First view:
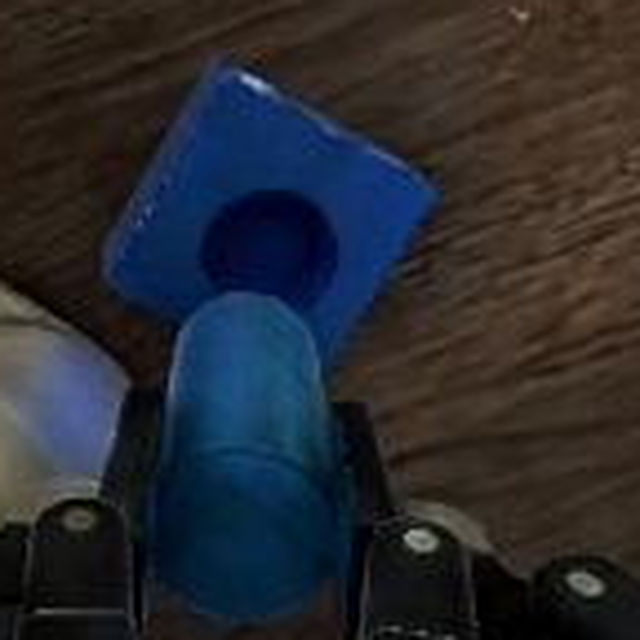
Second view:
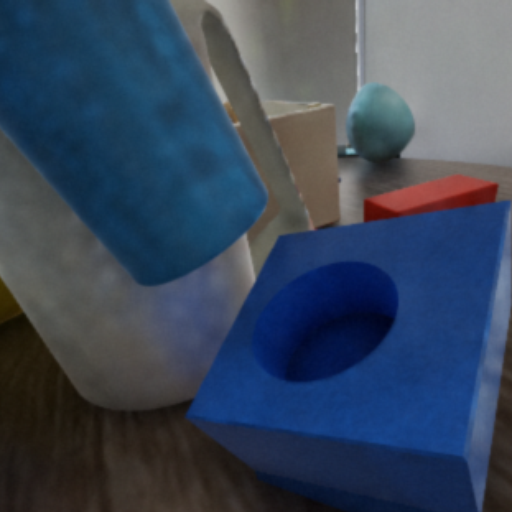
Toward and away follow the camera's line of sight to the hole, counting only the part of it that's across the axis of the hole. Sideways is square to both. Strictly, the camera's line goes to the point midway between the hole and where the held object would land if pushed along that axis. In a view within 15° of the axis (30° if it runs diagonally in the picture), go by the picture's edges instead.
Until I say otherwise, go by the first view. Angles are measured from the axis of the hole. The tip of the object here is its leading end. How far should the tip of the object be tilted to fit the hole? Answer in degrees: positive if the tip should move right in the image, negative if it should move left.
-8°
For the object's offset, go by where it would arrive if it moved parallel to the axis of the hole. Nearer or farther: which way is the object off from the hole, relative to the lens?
Farther
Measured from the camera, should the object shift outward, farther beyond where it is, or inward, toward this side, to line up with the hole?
Inward
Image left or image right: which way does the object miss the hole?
Image left
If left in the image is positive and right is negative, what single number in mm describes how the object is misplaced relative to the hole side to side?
+12.5 mm
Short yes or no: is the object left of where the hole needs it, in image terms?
Yes
